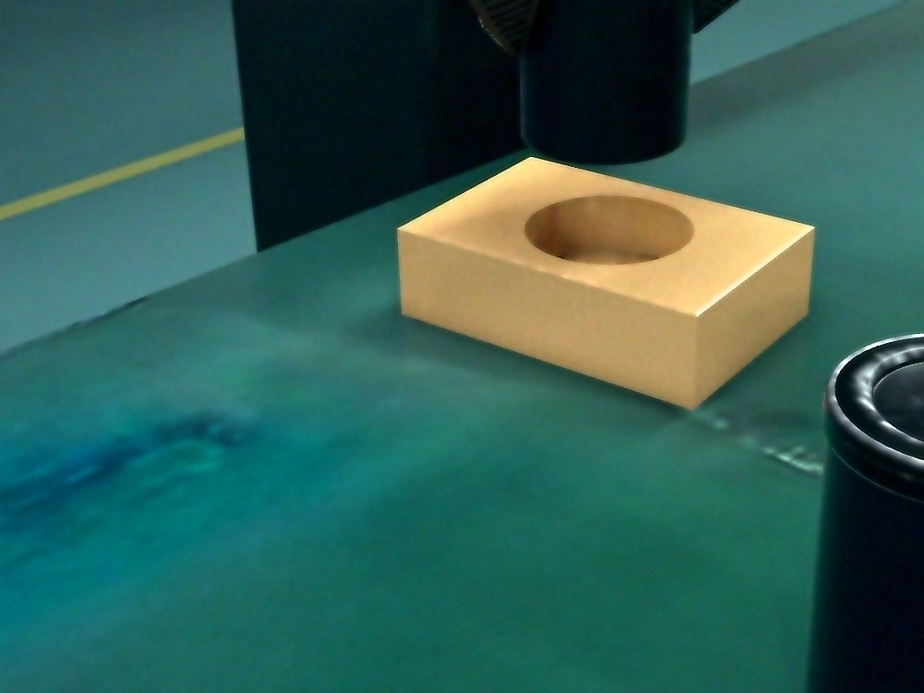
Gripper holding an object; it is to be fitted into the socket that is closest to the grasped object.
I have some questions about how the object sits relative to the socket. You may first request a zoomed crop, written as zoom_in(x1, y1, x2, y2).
zoom_in(360, 0, 790, 430)
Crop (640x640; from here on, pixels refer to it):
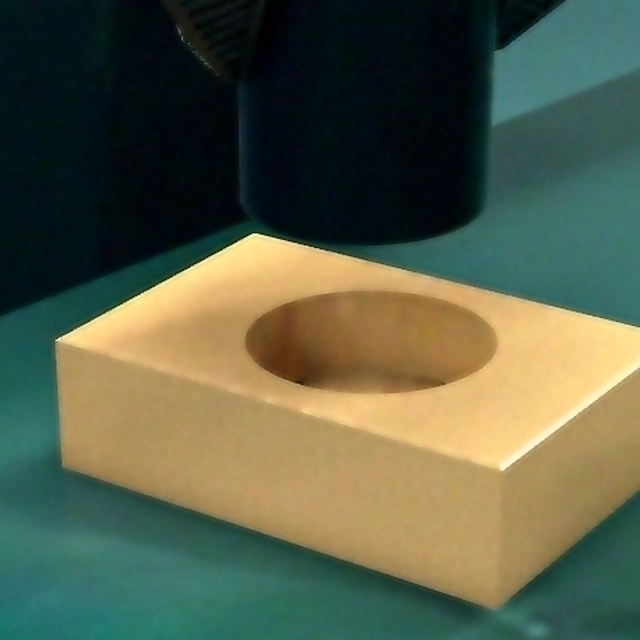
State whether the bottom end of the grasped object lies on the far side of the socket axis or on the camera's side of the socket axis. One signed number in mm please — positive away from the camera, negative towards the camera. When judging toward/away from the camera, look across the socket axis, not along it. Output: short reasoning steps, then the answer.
Leading end at [363, 199], socket at [370, 339]
Gap along the axis ≈ 32.7 mm
Pushed straight in, it lands at [362, 320]
Its miss has a component of 18.9 px away from the camera
Scale that way ≈ 1.62 px/mm
Offset = 18.9 / 1.62 = 11.7 mm
So: 11.7
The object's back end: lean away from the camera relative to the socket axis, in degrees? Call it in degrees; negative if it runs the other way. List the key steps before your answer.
If it were straight, the object would be seen about 69° from end-on
It's seen about 69° from end-on
Its back end leans 69 - 69 = 0°
So: 0
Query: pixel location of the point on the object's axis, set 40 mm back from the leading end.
[366, 41]
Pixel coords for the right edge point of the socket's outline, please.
[497, 340]
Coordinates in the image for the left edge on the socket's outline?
[244, 338]
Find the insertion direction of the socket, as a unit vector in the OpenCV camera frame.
[0.03, 0.88, 0.48]
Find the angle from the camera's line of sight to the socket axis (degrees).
66°
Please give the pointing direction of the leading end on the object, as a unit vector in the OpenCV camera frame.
[0.03, 0.87, 0.48]
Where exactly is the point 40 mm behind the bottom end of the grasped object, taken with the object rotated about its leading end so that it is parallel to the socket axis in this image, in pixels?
[366, 41]
